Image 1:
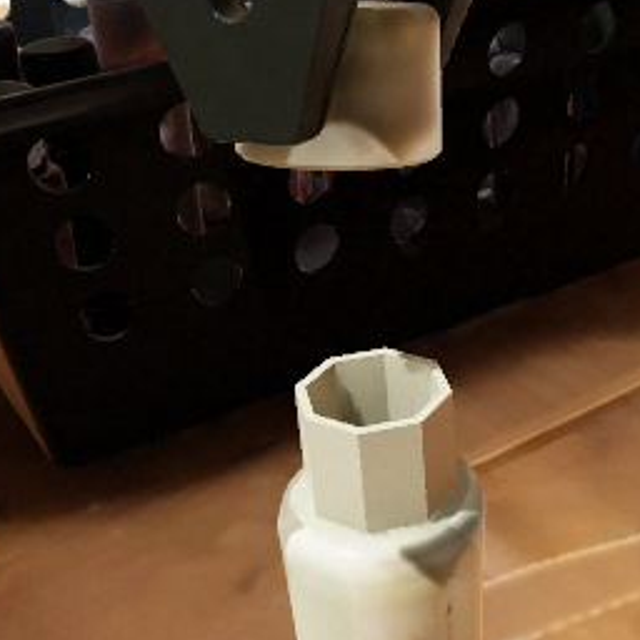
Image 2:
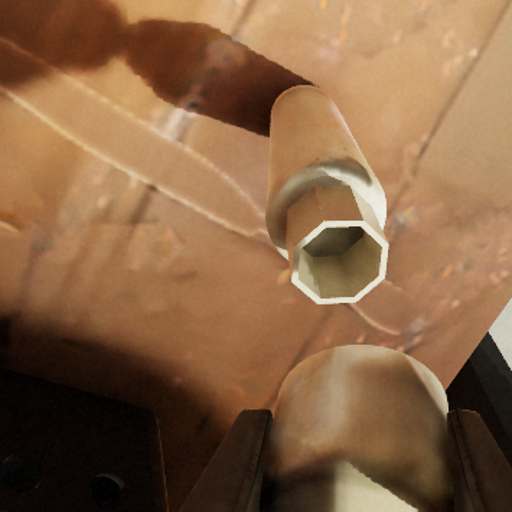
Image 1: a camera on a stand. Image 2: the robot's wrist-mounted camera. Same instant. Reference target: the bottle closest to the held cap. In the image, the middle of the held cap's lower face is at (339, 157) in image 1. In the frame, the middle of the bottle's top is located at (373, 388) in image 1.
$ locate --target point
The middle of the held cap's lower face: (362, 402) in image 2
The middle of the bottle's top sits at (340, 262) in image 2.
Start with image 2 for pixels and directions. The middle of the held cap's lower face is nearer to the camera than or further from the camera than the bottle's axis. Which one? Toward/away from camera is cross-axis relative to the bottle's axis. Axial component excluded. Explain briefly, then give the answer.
Image 2: leading end at (362, 402), bottle at (340, 262)
Image 1: leading end at (339, 157), bottle at (373, 388)
Let g be the gap along the axis, d the offset away from image 2's camera, and s the offset to the right in image 2
s ≈ -2.8 mm
In image 2 it looks 22.3 mm out along the axis: 0.59 g + 0.81 d + 0.01 s = 22.3
In image 1 it looks 30.6 mm out along the axis: 0.85 g + 0.17 d - 0.5 s = 30.6
Solving: g = 33.8 mm, d = 3.0 mm
=> Further
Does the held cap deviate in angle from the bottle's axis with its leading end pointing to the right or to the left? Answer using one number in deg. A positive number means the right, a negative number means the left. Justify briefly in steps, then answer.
Leading end at (362, 402)
10 mm back along its center line: (359, 461)
If it were straight, that would be at (376, 458)
The difference has a component of 17.1 px to the left
At about 6.8 px/mm, that's 17.1 / 6.8 = 2.5 mm
Its rear end leans asin(2.5 / 10) = 14° that way, so its leading end points to the right
=> 14
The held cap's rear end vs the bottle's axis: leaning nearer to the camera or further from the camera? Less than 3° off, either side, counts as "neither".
neither
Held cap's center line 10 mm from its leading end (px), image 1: (338, 80)
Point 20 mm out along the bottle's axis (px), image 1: (362, 261)
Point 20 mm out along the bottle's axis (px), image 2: (358, 326)
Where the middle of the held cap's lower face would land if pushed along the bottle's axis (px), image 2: (330, 276)
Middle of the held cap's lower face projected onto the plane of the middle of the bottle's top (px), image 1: (359, 376)
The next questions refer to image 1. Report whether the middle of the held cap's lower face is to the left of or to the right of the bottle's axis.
Left
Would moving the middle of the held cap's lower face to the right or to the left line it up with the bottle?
Right
